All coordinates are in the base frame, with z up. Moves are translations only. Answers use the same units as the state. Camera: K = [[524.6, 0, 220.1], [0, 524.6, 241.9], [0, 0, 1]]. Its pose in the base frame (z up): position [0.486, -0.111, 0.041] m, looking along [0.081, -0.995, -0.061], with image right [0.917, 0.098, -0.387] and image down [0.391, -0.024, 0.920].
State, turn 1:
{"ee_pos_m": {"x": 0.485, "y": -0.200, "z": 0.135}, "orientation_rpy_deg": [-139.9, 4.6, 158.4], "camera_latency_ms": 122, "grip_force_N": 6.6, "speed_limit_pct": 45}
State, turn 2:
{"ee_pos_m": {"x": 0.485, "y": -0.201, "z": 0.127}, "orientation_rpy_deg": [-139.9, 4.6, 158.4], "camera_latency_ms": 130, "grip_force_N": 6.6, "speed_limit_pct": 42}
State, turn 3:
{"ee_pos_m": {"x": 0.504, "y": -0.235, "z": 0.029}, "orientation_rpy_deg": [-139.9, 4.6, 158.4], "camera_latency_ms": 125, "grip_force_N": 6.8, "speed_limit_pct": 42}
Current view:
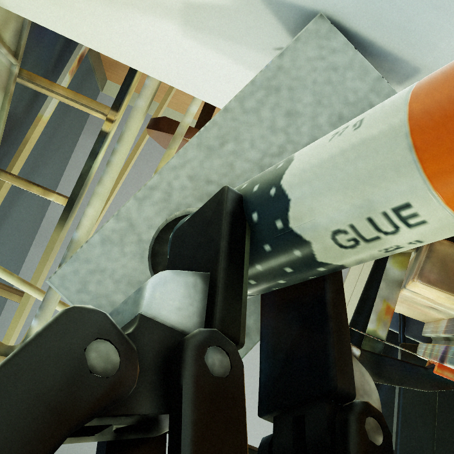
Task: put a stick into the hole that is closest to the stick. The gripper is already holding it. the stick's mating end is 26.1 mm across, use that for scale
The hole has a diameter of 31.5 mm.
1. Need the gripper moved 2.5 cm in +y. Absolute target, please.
{"x": 0.504, "y": -0.210, "z": 0.029}

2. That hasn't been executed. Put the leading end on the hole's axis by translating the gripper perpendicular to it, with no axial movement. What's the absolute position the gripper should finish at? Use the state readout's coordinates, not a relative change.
{"x": 0.503, "y": -0.235, "z": 0.029}

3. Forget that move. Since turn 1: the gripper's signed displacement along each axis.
{"x": 0.019, "y": -0.035, "z": -0.106}
